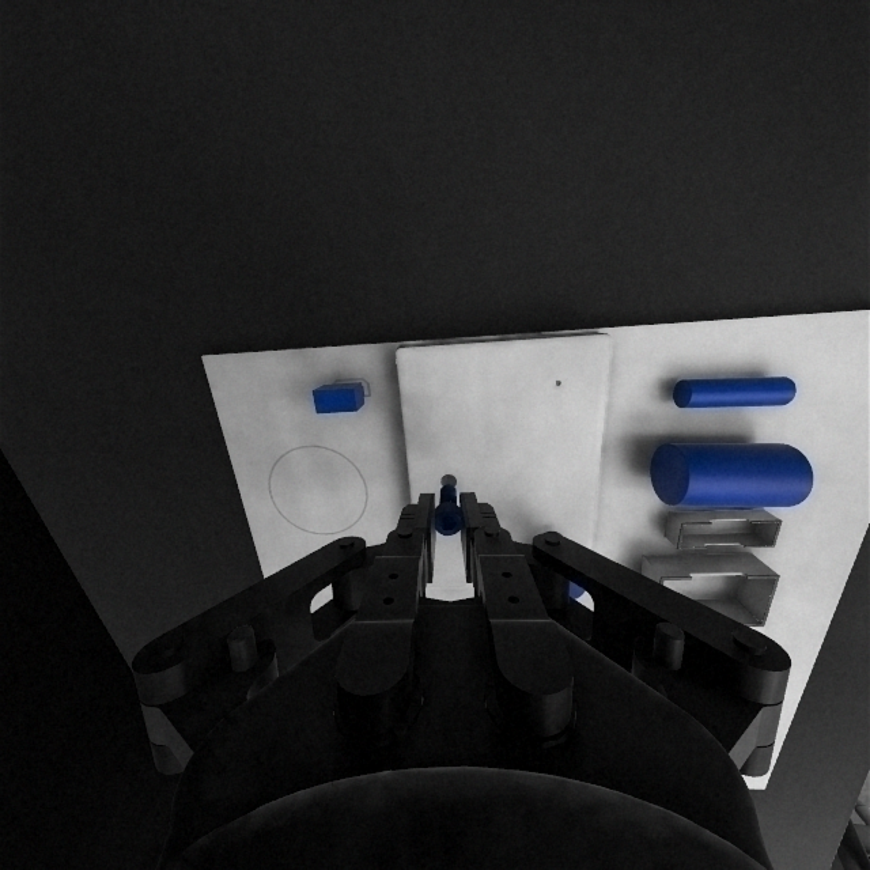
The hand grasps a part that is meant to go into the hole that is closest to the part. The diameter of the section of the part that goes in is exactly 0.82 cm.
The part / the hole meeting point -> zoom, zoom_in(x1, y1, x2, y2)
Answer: zoom_in(400, 410, 540, 550)
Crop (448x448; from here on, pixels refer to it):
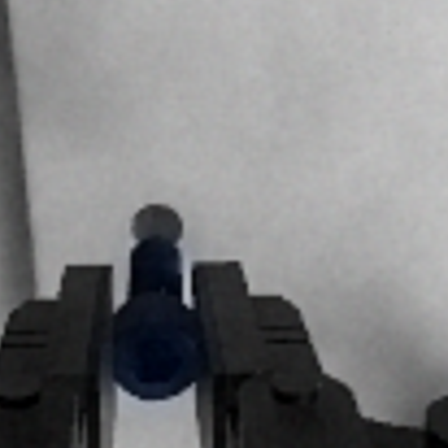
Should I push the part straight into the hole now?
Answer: No. Shift the part 4.3 mm to the far side. Then push it straight in.
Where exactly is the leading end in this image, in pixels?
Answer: [155, 258]
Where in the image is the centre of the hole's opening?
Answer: [156, 227]
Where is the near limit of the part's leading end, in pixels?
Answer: [156, 235]
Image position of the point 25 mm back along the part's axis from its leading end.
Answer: [154, 350]
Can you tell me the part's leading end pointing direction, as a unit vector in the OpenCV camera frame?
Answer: [0.05, -0.36, 0.93]
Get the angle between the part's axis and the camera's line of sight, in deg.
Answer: 30°
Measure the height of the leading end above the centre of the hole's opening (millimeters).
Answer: 19.2 mm
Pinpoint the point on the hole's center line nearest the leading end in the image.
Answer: [155, 282]
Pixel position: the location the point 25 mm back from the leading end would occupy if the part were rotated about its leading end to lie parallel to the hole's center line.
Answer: [153, 345]
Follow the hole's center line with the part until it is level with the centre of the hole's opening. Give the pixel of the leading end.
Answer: [157, 205]
